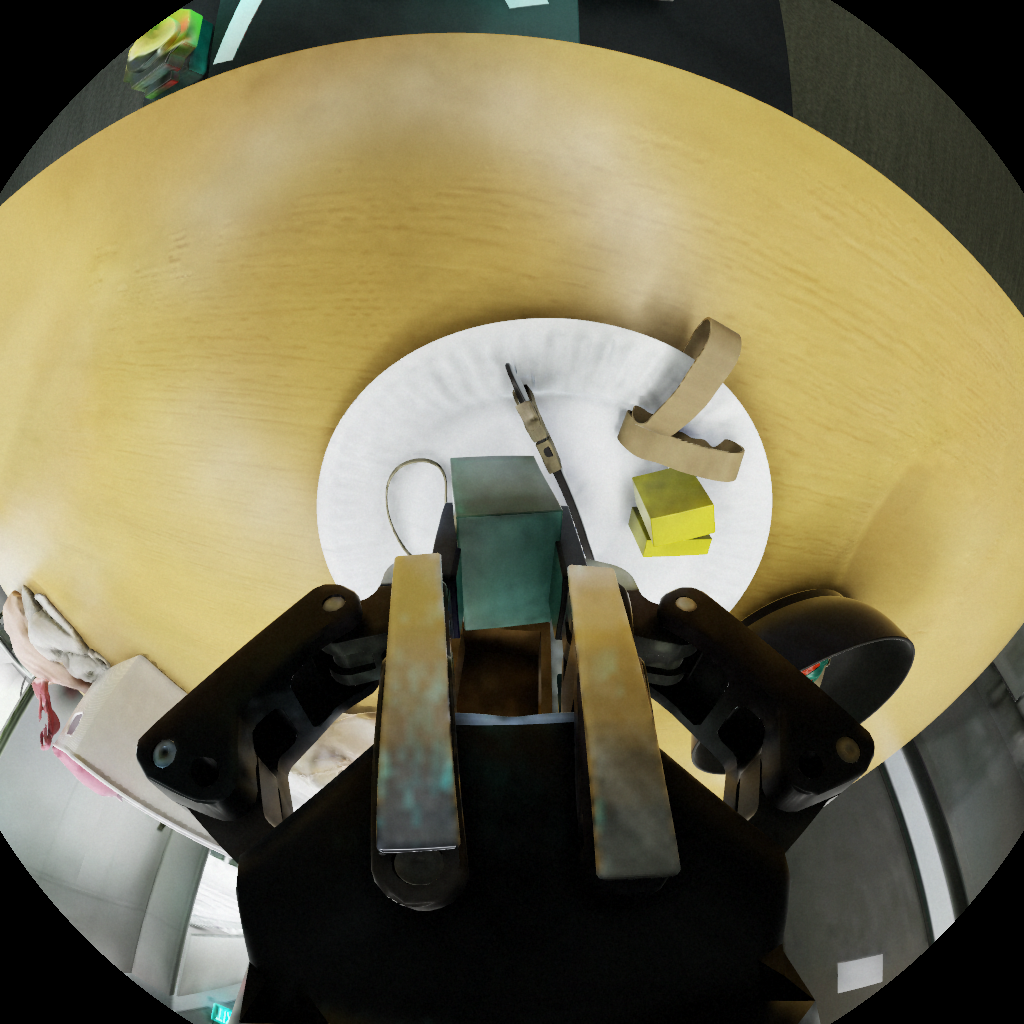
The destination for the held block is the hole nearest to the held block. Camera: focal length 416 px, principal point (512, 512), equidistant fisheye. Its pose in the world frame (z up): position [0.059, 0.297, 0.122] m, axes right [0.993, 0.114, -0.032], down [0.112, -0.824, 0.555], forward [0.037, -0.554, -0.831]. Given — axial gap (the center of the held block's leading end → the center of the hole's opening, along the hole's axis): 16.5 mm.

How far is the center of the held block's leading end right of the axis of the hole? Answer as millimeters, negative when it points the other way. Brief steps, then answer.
Leading end at (499, 589), hole at (497, 673)
Gap along the axis ≈ 16.5 mm
Pushed straight in, it lands at (499, 622)
Its miss has a component of 2.5 px right
Scale that way ≈ 2.93 px/mm
Offset = 2.5 / 2.93 = 0.9 mm
Answer: 0.9
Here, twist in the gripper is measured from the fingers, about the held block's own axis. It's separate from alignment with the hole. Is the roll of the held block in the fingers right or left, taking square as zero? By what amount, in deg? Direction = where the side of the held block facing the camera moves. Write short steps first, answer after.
Across its leading end, its midline runs from (459, 592) to (539, 586)
Square in the fingers, that would run from (459, 589) to (540, 589)
So it's rolled about 8° right
Answer: Right, 8°
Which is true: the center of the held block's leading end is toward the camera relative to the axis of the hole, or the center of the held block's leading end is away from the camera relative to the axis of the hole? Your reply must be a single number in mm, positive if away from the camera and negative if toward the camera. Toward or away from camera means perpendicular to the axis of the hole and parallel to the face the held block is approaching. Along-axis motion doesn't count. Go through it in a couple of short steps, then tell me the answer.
Leading end at (499, 589), hole at (497, 673)
Gap along the axis ≈ 16.5 mm
Pushed straight in, it lands at (499, 622)
Its miss has a component of 51.0 px away from the camera
Scale that way ≈ 2.27 px/mm
Offset = 51.0 / 2.27 = 22.5 mm
Answer: 22.5
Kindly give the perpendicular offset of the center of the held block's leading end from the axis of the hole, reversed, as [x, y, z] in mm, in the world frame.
[0.5, 0.1, 22.5]
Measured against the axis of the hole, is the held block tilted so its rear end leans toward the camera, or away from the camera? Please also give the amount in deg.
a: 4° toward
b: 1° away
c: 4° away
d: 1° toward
c
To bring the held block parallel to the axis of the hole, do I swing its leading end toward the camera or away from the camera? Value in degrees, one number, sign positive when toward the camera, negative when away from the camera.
-4
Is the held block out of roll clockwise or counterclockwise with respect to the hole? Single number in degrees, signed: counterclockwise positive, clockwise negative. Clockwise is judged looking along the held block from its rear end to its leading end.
12
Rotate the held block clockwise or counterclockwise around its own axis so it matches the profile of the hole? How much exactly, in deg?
Clockwise, 12°
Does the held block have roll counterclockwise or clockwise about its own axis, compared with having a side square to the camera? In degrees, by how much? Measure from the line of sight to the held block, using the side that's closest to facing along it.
Counterclockwise, 8°
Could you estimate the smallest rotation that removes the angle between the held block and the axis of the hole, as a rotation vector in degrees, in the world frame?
[4, 0, 0]
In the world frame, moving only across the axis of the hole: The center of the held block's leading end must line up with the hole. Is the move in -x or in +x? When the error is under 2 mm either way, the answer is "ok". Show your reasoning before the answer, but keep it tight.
Move right ≈ -0.8 mm, along [0.99, 0.10, -0.06]
Move away from the camera ≈ -22.4 mm, along [-0.06, -0.01, -1.00]
x: -0.8 × 0.99 + -22.4 × -0.06 = 0.6 mm
Answer: ok
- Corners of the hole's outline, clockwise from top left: (462, 626), (541, 630), (541, 725), (446, 720)
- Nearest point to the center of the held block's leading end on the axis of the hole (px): (497, 642)
